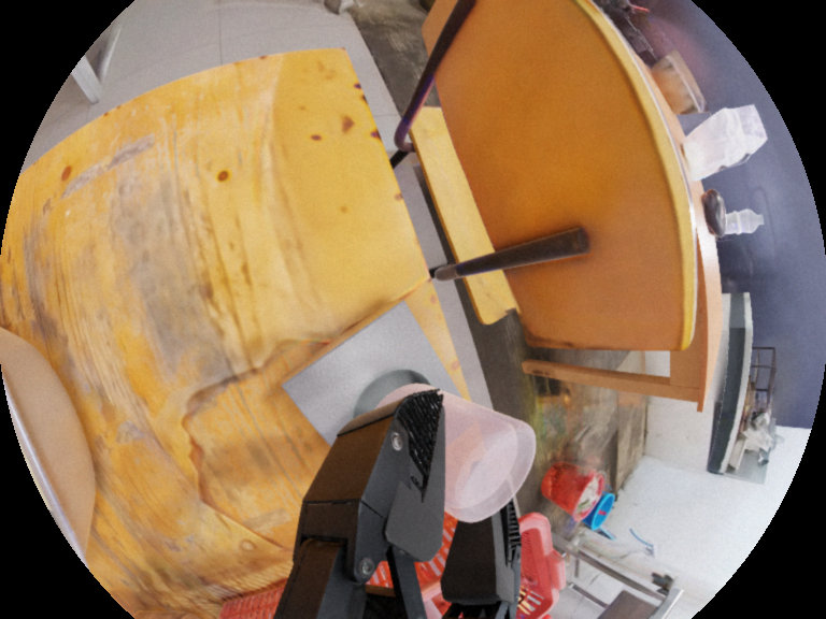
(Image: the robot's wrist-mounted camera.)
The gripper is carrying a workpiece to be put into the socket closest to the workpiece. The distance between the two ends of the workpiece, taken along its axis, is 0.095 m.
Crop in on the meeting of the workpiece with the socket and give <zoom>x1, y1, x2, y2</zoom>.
<zoom>310, 260, 540, 490</zoom>
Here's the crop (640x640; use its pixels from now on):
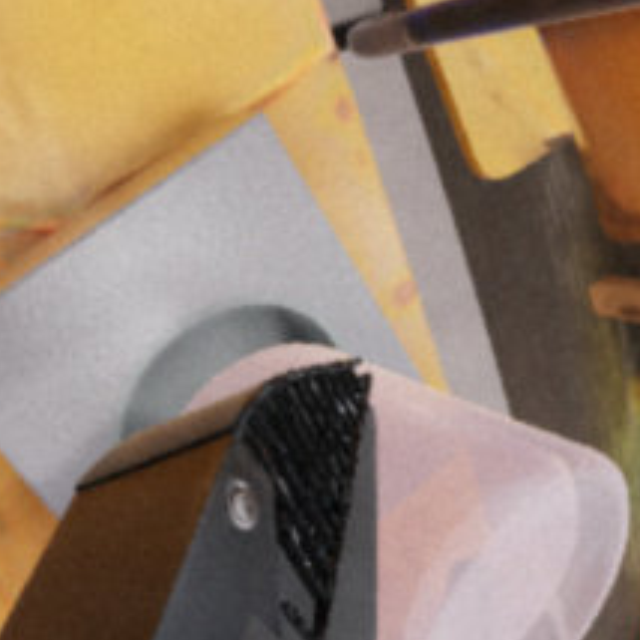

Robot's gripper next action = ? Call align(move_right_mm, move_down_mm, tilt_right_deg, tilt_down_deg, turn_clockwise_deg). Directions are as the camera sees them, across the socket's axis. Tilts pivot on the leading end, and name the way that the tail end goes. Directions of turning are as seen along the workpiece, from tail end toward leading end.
align(0.2, -4.2, -4, 3, 0)
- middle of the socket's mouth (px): (237, 414)
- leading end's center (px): (271, 457)
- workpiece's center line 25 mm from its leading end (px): (322, 487)
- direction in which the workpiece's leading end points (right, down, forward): [-0.47, 0.07, 0.88]
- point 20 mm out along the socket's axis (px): (265, 437)
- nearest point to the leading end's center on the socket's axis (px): (272, 442)
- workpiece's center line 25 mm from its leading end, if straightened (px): (315, 493)
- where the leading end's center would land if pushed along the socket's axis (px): (236, 428)
